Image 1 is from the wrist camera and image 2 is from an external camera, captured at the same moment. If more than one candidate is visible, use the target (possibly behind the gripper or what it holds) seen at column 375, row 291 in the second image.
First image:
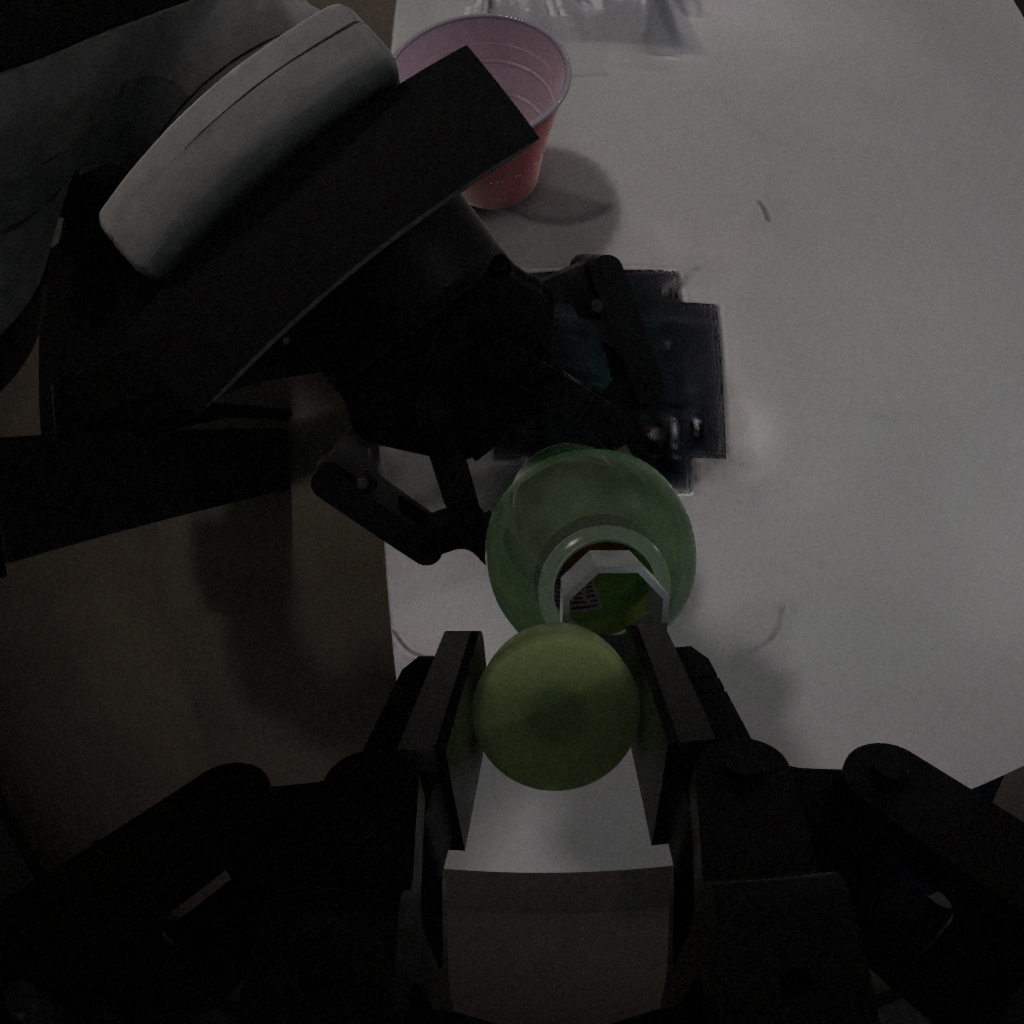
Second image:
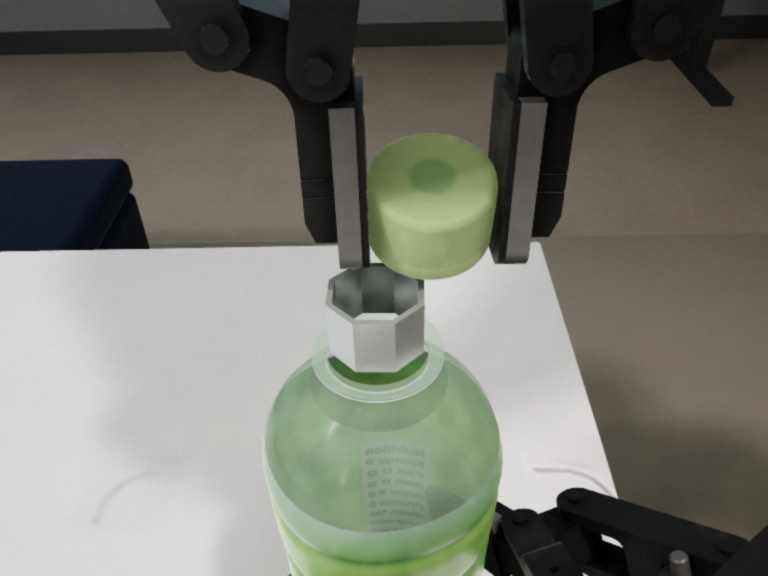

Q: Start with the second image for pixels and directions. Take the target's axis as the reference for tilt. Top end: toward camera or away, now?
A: toward
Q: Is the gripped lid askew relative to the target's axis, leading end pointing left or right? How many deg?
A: left, 1.1 degrees
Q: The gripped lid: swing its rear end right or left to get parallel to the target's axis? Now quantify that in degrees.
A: left, 1.1 degrees
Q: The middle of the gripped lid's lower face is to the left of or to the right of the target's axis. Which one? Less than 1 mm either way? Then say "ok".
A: right
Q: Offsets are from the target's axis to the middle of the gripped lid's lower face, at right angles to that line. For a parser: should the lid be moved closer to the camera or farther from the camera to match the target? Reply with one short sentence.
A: It should be moved closer to the camera.
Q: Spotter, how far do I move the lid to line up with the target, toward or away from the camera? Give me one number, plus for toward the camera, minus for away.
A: +13 mm
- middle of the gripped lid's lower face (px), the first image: [555, 693]
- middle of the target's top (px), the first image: [616, 618]
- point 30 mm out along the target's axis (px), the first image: [641, 686]
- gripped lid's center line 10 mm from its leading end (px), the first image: [556, 705]
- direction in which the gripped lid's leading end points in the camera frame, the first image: [0.08, 0.15, 0.99]
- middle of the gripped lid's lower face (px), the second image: [428, 229]
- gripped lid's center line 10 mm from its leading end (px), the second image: [430, 201]
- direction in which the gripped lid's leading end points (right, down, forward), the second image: [0.01, 0.57, 0.83]
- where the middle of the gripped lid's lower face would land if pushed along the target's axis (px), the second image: [428, 257]
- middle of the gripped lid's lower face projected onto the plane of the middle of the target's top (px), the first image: [555, 675]
